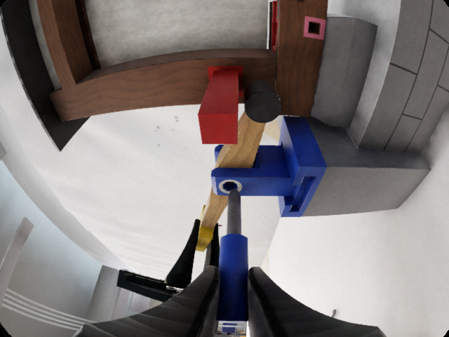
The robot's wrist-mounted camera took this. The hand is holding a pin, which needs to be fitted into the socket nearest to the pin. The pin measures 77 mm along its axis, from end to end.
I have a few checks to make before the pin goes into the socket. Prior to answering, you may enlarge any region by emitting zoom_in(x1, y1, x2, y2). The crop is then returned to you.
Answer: zoom_in(190, 140, 290, 240)
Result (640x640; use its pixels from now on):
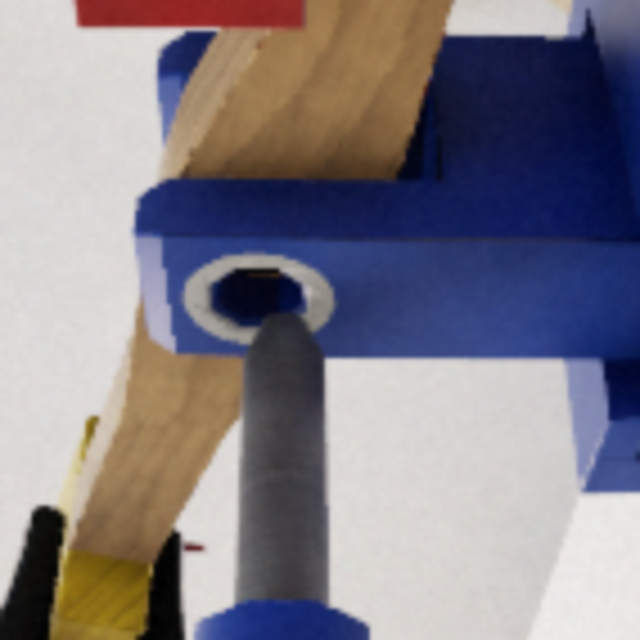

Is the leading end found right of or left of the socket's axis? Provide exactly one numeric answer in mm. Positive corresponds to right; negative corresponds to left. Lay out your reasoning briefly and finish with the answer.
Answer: Leading end at (284, 324), socket at (258, 300)
Gap along the axis ≈ 1.8 mm
Pushed straight in, it lands at (284, 310)
Its miss has a component of 26.7 px right
Scale that way ≈ 10.04 px/mm
Offset = 26.7 / 10.04 = 2.7 mm
Final answer: 2.7

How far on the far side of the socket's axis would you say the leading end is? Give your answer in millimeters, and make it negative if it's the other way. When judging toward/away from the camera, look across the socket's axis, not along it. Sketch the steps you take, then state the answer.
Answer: Leading end at (284, 324), socket at (258, 300)
Gap along the axis ≈ 1.8 mm
Pushed straight in, it lands at (284, 310)
Its miss has a component of 9.2 px away from the camera
Scale that way ≈ 6.01 px/mm
Offset = 9.2 / 6.01 = 1.5 mm
Final answer: 1.5

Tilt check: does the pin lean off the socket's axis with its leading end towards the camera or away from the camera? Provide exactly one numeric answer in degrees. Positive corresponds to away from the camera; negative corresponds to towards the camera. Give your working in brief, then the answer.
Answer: If it were straight, the pin would be seen about 54° from end-on
It's seen about 50° from end-on
Its tail end leans 54 - 50 = 4° towards the camera, so its leading end points away from the camera
Final answer: 4

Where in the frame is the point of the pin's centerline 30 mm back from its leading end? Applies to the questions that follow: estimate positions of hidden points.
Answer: (282, 592)

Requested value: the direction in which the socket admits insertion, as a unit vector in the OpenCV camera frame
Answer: [0.05, -0.73, 0.68]

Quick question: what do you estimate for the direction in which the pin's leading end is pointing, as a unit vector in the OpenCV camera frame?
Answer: [0.04, -0.68, 0.73]

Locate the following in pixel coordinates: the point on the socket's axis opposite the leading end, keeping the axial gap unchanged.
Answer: (257, 314)
